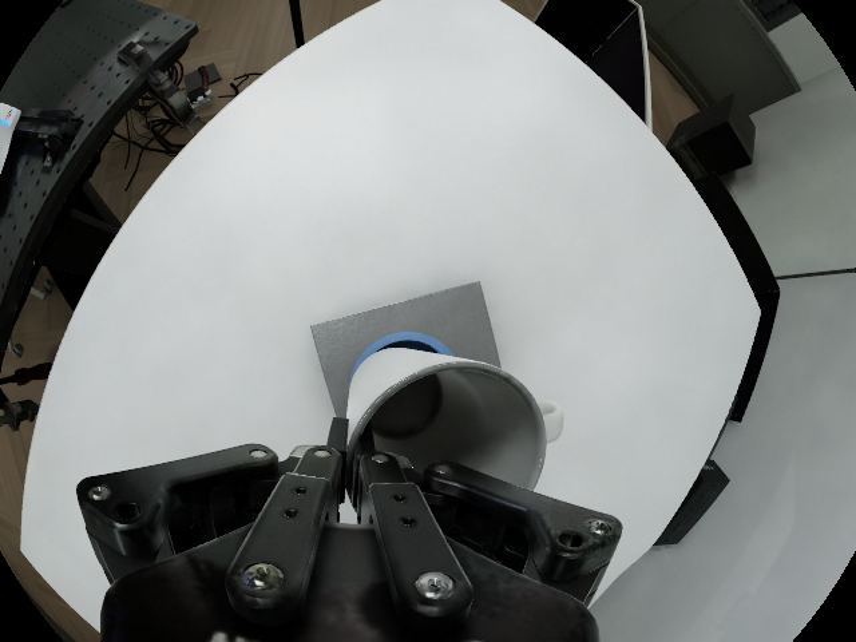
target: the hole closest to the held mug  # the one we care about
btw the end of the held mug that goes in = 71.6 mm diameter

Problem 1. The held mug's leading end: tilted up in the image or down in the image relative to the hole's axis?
up
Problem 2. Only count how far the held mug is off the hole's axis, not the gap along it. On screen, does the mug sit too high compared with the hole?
No
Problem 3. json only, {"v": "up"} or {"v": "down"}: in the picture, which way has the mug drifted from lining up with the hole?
{"v": "down"}
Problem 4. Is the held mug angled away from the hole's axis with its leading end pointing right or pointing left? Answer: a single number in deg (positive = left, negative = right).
4
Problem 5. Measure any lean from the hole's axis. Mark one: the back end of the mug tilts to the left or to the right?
right
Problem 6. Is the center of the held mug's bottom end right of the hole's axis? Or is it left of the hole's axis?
left
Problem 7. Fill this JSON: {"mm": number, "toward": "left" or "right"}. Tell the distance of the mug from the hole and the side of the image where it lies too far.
{"mm": 9.2, "toward": "left"}
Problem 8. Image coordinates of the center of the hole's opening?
(408, 390)
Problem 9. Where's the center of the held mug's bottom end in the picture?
(396, 394)
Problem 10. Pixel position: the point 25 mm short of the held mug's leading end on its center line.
(403, 402)
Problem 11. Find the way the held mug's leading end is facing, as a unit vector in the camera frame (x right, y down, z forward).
[-0.26, -0.02, 0.96]
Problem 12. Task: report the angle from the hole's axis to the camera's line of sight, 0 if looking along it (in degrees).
13
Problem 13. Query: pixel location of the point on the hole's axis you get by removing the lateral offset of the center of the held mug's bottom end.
(408, 391)
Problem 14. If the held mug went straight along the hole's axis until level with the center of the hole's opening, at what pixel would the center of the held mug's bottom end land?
(396, 393)
